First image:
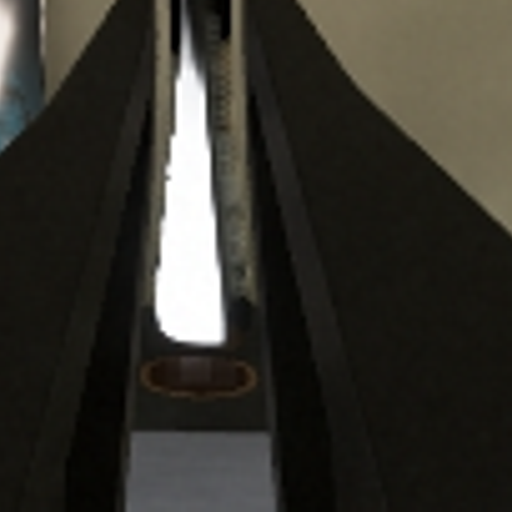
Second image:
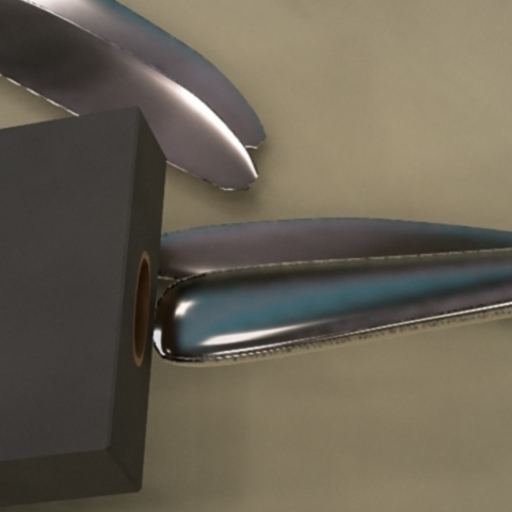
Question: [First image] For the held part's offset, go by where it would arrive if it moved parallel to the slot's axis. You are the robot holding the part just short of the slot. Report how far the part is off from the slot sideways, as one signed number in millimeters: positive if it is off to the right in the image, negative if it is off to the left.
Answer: +0.9 mm
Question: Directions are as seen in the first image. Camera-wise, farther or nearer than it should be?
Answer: Farther
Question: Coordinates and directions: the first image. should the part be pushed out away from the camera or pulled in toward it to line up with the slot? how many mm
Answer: pulled in toward the camera, 4.4 mm
